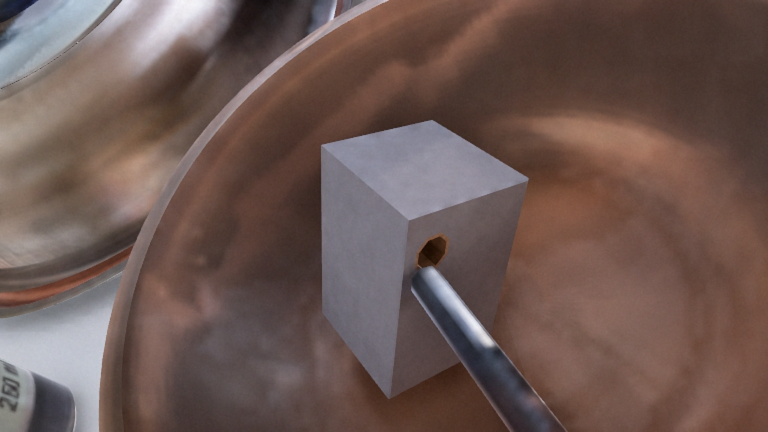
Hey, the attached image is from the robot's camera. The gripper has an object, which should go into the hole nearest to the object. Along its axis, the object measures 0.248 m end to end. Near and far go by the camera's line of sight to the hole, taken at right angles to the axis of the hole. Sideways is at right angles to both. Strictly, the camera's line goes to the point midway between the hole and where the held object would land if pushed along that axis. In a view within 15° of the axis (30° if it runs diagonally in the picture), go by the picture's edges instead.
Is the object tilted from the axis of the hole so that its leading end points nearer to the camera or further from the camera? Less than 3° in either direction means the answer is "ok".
further
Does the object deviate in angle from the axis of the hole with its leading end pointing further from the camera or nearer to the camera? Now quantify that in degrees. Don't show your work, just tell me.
14° further
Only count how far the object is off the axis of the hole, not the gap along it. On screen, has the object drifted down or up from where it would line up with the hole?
Down
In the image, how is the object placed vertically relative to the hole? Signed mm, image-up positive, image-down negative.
-5.8 mm
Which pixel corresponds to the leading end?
(424, 279)
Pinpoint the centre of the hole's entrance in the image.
(432, 253)
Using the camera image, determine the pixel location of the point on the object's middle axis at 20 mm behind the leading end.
(463, 331)
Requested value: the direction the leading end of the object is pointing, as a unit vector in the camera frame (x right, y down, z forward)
[-0.34, -0.44, 0.83]
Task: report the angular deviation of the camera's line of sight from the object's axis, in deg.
42
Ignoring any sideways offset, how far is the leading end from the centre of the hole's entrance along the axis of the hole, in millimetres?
1.5 mm
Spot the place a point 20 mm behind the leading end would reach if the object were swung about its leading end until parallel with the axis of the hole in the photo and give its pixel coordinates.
(480, 333)
